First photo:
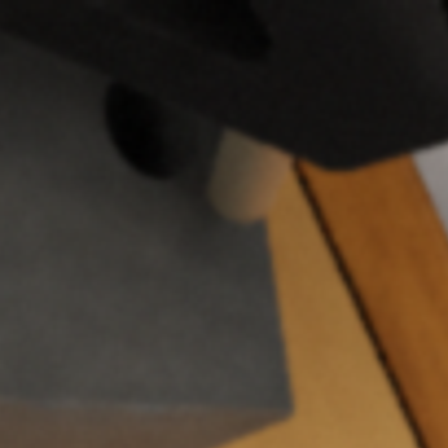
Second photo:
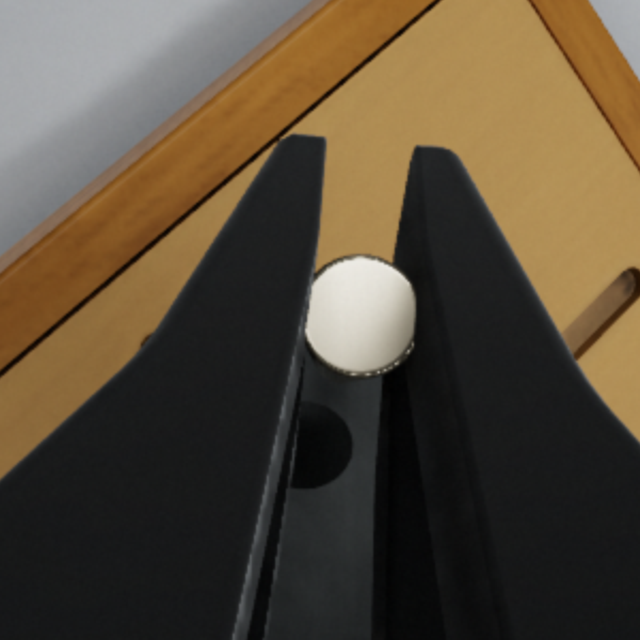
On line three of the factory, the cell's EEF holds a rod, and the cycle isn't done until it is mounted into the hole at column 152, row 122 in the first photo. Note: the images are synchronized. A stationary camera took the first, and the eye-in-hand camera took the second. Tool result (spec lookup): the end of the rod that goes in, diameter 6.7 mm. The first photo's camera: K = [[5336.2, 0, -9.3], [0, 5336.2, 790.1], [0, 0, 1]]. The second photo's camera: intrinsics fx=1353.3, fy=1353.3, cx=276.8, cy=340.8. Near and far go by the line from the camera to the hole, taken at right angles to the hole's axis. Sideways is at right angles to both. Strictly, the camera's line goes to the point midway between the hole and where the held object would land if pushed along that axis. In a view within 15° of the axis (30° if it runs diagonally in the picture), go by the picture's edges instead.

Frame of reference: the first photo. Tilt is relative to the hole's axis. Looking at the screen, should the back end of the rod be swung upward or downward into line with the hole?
downward
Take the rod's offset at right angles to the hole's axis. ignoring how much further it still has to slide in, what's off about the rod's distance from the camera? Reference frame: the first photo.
it's too far
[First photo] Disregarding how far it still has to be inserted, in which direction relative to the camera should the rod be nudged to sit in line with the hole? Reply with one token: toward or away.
toward
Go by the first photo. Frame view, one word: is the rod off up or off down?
down
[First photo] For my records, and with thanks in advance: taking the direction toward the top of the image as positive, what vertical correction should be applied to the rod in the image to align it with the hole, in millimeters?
+8 mm
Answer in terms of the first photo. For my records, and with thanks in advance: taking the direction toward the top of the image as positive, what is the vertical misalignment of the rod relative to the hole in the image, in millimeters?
-8 mm
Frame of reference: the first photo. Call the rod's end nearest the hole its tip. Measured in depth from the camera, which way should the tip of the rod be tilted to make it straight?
Toward the camera
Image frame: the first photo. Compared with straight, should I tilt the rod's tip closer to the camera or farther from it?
Closer to the camera.
